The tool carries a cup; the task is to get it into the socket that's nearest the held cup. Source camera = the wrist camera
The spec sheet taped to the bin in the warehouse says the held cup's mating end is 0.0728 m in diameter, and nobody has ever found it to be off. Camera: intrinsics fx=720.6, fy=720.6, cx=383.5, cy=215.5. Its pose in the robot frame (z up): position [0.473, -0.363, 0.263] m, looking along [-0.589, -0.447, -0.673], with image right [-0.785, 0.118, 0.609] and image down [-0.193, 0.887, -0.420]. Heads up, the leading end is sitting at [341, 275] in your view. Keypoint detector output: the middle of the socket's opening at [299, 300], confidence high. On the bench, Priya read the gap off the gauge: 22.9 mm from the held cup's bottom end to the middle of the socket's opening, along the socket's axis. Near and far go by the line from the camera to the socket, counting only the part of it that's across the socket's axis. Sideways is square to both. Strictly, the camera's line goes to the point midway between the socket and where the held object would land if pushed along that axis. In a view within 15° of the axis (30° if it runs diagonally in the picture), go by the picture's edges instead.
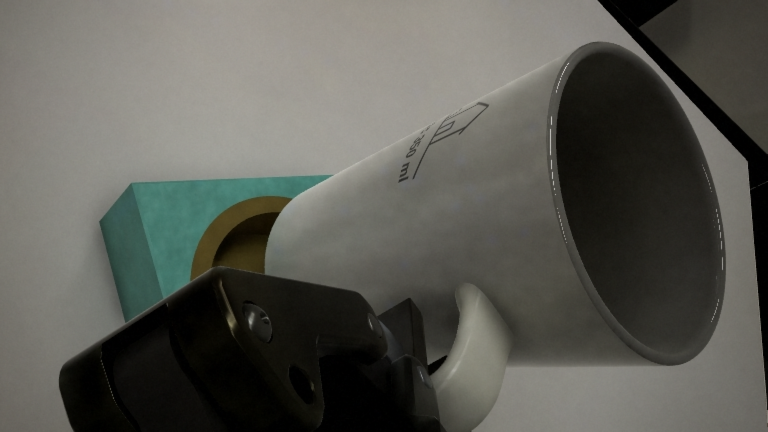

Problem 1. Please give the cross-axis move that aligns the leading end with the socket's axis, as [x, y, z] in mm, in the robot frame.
[4.7, 2.5, 0.0]
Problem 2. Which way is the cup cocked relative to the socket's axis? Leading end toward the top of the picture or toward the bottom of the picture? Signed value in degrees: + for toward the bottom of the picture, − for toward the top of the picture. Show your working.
Leading end at [341, 275]
50 mm back along its center line: [434, 251]
If it were straight, that would be at [426, 220]
The difference has a component of 30.1 px toward the bottom of the picture
At about 3.0 px/mm, that's 30.1 / 3.0 = 10.0 mm
Its rear end leans asin(10.0 / 50) = 12° that way, so its leading end points toward the top of the picture
=> -12
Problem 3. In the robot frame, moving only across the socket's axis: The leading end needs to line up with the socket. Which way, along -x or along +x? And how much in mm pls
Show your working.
Move toward the bottom of the picture ≈ -0.6 mm, along [-0.56, 0.83, 0.00]
Move to the far side ≈ -5.3 mm, along [-0.83, -0.56, 0.00]
x: -0.6 × -0.56 + -5.3 × -0.83 = 4.7 mm
=> +x, 4.7 mm
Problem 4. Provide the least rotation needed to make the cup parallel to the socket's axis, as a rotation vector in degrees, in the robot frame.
[12, 3, 0]
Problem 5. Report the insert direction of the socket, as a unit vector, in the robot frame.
[0.00, 0.00, -1.00]
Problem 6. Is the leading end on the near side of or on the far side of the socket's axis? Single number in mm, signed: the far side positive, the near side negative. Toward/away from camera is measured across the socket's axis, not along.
5.3
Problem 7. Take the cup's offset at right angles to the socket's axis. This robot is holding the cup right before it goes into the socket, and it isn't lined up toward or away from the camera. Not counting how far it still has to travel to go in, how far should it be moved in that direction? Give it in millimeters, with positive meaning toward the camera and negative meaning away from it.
+5.3 mm
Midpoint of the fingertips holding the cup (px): [401, 352]
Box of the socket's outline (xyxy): [209, 212, 377, 397]
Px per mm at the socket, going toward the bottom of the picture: 2.5
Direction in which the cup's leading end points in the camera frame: [-0.66, 0.22, 0.72]
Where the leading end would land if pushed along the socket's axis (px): [309, 295]
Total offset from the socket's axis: 5.3 mm
